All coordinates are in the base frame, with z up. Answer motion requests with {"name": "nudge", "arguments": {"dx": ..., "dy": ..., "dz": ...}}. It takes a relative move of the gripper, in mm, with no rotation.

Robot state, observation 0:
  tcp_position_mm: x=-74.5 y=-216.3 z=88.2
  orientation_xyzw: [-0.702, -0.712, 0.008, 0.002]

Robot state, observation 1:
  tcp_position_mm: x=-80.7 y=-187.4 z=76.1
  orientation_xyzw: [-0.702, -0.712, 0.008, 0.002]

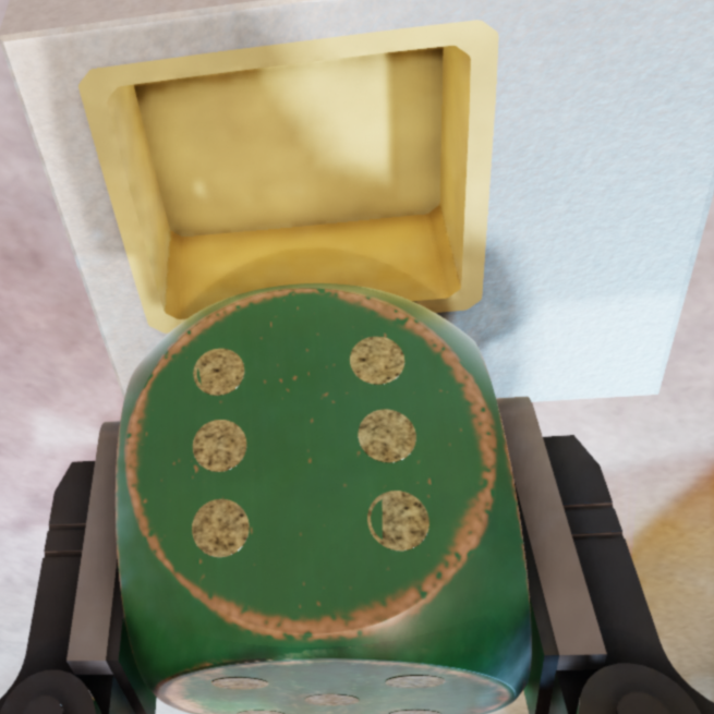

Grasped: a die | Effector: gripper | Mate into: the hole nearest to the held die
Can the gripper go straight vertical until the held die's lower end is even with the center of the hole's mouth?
{"name": "nudge", "arguments": {"dx": 0.0, "dy": 0.0, "dz": -12.9}}
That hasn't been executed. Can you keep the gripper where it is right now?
{"name": "nudge", "arguments": {"dx": 0.0, "dy": 0.0, "dz": 0.0}}
